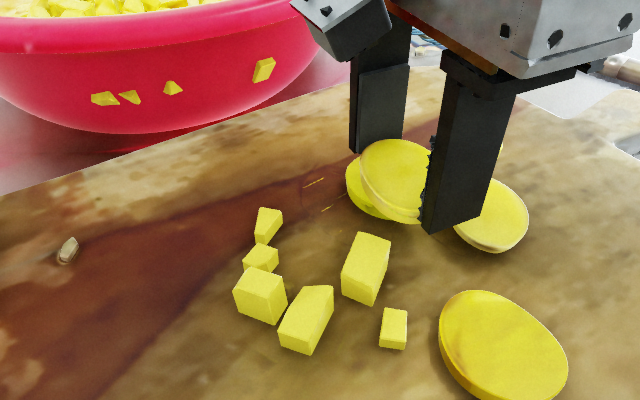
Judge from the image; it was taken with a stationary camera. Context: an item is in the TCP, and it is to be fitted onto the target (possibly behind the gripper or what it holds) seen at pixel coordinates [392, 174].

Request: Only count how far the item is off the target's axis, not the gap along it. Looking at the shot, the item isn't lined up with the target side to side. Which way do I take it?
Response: Left
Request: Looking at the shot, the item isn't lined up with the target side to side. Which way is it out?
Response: Right
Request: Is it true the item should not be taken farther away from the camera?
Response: No
